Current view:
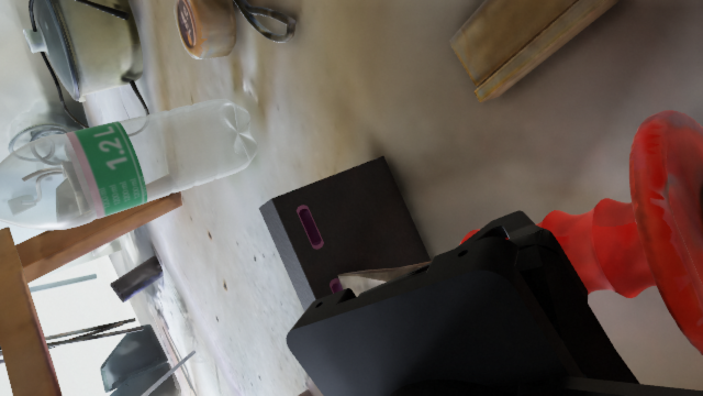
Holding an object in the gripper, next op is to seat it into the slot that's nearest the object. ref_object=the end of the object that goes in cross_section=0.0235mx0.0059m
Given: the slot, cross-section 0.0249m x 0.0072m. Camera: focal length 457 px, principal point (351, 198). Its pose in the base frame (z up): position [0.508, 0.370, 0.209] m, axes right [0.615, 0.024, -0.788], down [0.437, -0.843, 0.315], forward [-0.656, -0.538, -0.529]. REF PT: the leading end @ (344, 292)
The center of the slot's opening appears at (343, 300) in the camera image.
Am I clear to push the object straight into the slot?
No. Tilt the object's tail end 7.1 degrees nearer to the camera, pivoting on its leading end. Shift the object 5.1 mm toward the bottom of the picture and 0.6 mm further from the camera. Then guide it straight in.

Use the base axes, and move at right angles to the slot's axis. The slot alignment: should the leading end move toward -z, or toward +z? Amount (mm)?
+z, 1.1 mm

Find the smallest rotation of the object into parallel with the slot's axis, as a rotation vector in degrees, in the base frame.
[5, -5, 2]

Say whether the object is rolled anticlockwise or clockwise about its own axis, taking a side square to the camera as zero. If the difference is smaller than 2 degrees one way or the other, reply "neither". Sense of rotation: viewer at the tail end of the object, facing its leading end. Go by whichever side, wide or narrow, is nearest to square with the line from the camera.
anticlockwise

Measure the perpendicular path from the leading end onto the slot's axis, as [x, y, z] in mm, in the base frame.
[3.3, -3.7, 1.1]
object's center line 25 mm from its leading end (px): (368, 288)
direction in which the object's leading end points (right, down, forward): [-0.58, 0.25, 0.78]
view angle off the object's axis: 34.8 degrees
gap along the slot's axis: 4.9 mm
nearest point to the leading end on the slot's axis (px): (346, 300)
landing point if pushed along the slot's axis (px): (341, 292)
